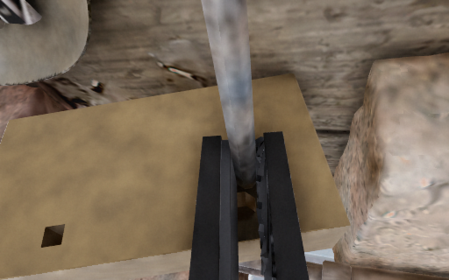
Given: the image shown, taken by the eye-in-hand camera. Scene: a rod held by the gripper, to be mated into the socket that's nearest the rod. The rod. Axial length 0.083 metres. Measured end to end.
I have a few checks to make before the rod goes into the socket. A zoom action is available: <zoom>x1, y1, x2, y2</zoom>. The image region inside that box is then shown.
<zoom>170, 150, 300, 280</zoom>
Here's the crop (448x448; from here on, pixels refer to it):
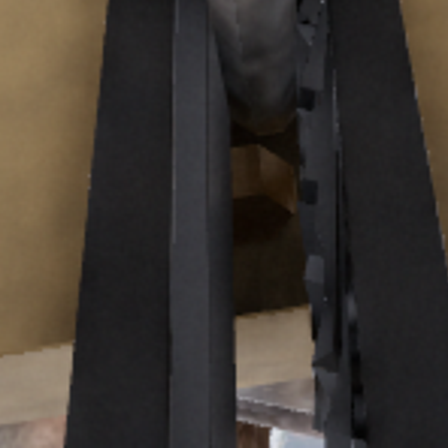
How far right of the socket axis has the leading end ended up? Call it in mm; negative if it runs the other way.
3.6
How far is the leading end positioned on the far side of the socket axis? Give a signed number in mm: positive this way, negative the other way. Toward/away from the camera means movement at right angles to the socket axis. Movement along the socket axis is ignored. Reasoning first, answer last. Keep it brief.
Leading end at (264, 105), socket at (245, 193)
Gap along the axis ≈ 4.5 mm
Pushed straight in, it lands at (266, 121)
Its miss has a component of 69.2 px farther from the camera
Scale that way ≈ 7.76 px/mm
Offset = 69.2 / 7.76 = 8.9 mm
Answer: 8.9
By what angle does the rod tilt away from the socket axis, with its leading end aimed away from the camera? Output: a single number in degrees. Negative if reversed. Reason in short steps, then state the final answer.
If it were straight, the rod would be seen about 26° from end-on
It's seen about 27° from end-on
Its tail end leans 27 - 26 = 1° farther from the camera, so its leading end points closer to the camera
Answer: -1
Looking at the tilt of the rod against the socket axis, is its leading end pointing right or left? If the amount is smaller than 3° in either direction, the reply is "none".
none
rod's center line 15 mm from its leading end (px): (256, 42)
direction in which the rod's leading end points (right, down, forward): [0.12, 0.56, 0.82]
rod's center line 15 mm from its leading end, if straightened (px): (258, 44)
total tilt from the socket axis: 1°
